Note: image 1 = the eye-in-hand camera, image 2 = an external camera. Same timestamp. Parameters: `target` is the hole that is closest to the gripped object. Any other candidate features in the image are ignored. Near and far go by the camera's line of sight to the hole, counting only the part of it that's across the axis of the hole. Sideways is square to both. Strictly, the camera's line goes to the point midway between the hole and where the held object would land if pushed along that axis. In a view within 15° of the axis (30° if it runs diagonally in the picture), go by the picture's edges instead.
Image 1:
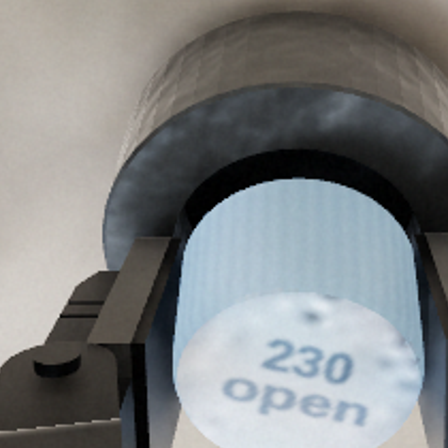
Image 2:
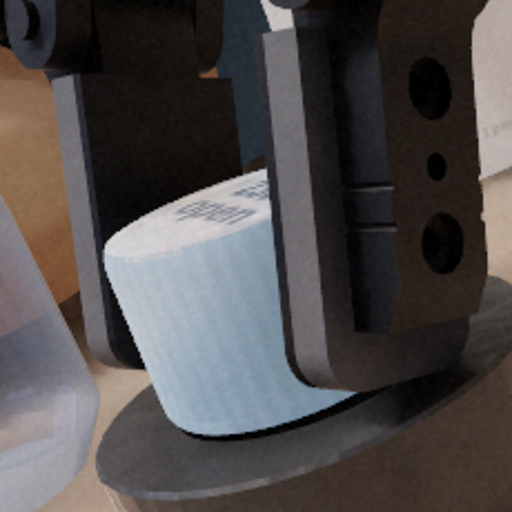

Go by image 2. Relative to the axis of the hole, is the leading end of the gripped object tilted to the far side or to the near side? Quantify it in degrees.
Far side, 1°

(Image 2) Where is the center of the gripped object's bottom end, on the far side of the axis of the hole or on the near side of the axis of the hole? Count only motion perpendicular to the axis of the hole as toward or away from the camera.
Near side
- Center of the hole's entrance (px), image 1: (297, 252)
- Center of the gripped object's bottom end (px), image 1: (298, 269)
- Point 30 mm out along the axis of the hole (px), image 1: (293, 411)
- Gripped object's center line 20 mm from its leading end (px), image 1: (298, 371)
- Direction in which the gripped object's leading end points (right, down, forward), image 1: [0.00, -0.50, 0.87]
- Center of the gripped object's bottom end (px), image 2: (300, 364)
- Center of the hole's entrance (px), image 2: (315, 364)
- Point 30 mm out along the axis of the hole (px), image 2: (226, 143)
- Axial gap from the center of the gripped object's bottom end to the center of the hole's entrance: 1.3 mm
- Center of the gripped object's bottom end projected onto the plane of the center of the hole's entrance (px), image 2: (304, 372)
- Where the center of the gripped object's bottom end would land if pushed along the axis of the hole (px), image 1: (299, 264)

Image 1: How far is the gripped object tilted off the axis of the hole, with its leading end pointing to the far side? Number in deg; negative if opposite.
0
